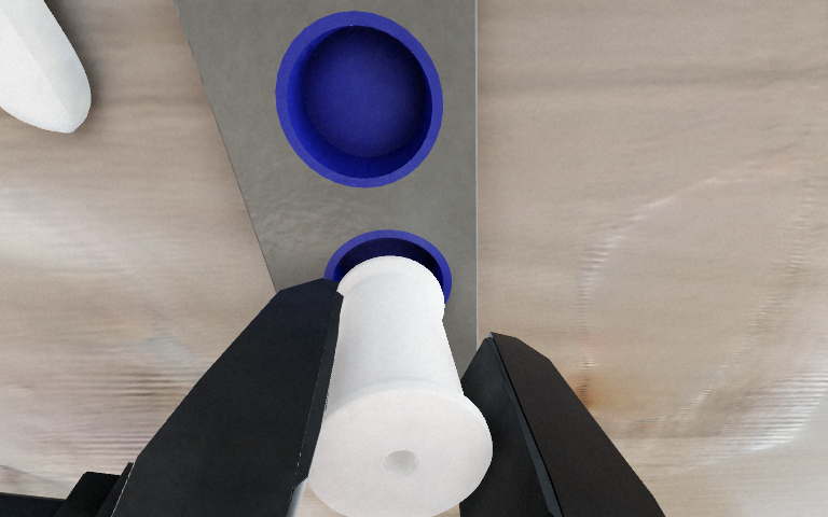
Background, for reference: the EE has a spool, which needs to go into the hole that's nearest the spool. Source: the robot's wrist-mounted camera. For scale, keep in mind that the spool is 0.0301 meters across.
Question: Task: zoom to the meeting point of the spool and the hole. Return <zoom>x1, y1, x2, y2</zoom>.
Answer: <zoom>130, 27, 620, 517</zoom>
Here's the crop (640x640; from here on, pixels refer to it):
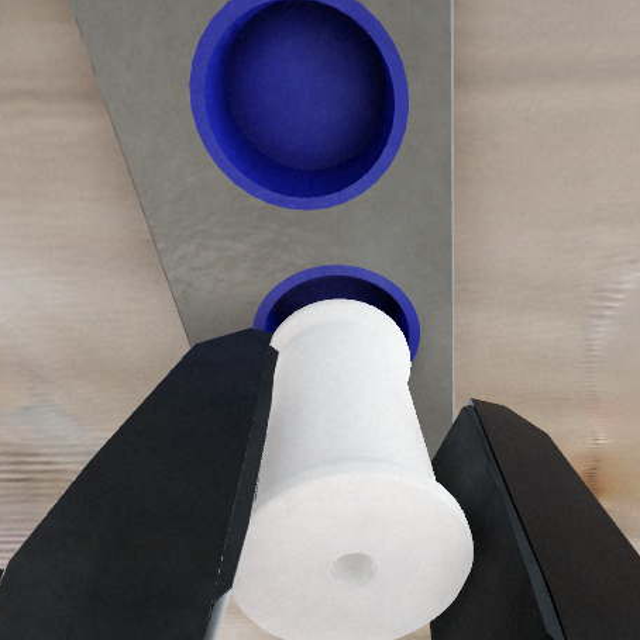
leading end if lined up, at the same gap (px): (337, 348)
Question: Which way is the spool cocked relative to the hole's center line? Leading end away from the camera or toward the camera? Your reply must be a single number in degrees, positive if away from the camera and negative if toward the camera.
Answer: 8
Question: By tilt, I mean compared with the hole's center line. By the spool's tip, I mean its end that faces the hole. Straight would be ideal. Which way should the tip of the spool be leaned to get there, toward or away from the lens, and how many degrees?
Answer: Toward the lens, 8°
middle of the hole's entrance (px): (337, 339)
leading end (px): (338, 364)
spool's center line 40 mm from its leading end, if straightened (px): (337, 540)
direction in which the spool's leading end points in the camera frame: [-0.10, -0.40, 0.91]
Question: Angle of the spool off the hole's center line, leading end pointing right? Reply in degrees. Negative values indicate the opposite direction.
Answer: -2
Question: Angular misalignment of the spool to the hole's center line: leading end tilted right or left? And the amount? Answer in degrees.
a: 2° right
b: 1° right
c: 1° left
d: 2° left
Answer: d
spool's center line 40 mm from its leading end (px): (349, 512)
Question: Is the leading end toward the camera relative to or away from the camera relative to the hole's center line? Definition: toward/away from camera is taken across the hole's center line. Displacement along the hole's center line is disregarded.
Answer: away
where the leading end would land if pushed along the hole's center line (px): (338, 353)
